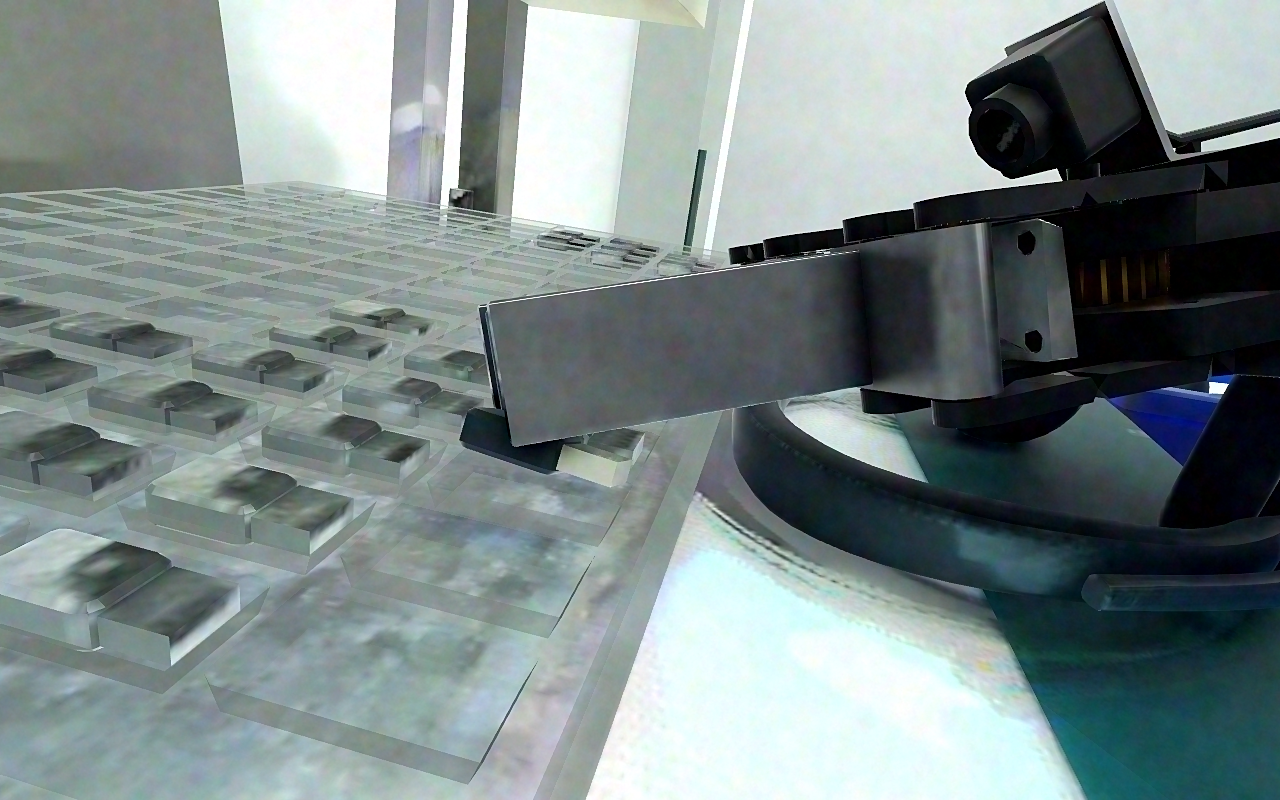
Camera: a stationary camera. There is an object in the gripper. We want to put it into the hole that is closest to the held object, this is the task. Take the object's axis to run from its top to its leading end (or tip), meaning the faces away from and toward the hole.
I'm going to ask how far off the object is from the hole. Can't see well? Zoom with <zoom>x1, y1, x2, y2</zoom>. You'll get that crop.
<zoom>330, 240, 740, 650</zoom>
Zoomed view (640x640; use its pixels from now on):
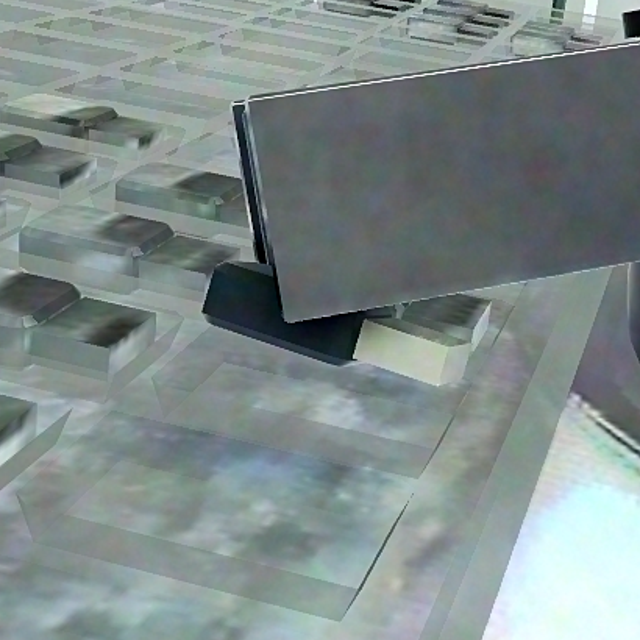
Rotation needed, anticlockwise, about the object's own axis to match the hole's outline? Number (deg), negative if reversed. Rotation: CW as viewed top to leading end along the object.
+3.9
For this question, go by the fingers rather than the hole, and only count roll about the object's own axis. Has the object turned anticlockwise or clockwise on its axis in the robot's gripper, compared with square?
Clockwise
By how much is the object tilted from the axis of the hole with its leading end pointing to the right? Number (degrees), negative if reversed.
-10.5
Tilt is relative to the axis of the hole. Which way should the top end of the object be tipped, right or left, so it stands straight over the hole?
It should be tipped left.
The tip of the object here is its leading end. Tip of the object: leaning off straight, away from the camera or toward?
Toward
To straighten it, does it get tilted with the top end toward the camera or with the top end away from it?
Top toward
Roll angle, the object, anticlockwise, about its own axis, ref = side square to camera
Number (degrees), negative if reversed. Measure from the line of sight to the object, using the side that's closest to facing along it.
-17.5
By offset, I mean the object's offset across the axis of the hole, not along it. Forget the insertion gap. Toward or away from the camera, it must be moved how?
Away from the camera
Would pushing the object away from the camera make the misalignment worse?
No
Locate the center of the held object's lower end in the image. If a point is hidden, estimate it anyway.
[329, 355]
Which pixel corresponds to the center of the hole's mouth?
[317, 379]
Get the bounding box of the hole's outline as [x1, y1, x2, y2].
[146, 320, 475, 449]
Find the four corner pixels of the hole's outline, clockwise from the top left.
[146, 381], [217, 320], [475, 378], [436, 449]
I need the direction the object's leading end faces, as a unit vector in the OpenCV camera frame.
[-0.29, 0.96, 0.02]
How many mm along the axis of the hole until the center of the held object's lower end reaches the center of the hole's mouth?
5.3 mm
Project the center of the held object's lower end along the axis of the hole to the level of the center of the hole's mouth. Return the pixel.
[325, 396]
